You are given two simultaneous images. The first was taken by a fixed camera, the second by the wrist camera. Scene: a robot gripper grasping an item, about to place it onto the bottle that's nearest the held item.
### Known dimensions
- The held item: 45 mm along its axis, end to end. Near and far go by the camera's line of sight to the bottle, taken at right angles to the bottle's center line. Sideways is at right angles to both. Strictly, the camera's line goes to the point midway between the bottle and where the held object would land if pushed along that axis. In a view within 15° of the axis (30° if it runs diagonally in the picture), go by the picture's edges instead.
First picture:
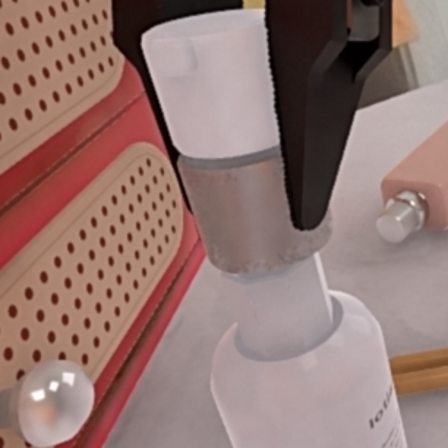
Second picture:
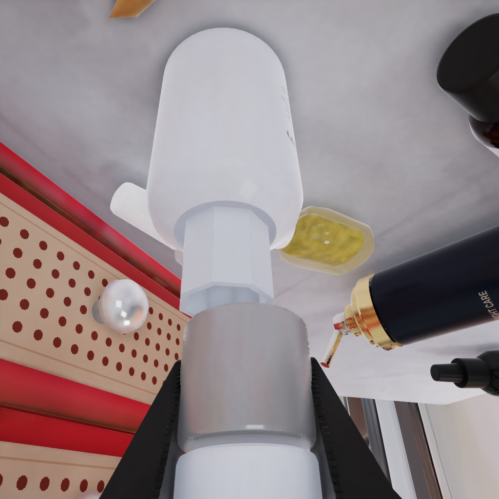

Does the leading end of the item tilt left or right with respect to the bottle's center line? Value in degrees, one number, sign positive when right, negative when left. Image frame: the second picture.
1
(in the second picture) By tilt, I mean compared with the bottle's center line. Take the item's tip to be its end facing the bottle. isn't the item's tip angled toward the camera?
no
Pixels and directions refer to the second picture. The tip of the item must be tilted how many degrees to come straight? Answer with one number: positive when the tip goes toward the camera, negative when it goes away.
+2°
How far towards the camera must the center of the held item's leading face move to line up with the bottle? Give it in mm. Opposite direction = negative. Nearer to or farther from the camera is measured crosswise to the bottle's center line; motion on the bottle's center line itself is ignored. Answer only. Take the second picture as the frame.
1.5
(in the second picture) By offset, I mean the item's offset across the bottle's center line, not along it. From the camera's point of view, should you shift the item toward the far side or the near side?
The near side
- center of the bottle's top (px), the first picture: (268, 255)
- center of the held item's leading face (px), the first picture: (273, 242)
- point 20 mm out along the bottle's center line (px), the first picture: (243, 171)
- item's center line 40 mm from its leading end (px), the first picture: (220, 48)
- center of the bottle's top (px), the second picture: (225, 304)
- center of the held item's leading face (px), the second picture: (245, 329)
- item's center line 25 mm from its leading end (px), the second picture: (247, 468)
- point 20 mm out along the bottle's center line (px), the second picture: (226, 405)
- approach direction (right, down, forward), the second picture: [-0.04, -0.83, 0.56]
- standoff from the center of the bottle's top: 4.9 mm
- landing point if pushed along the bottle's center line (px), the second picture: (244, 307)
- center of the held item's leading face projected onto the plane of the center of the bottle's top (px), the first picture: (279, 262)
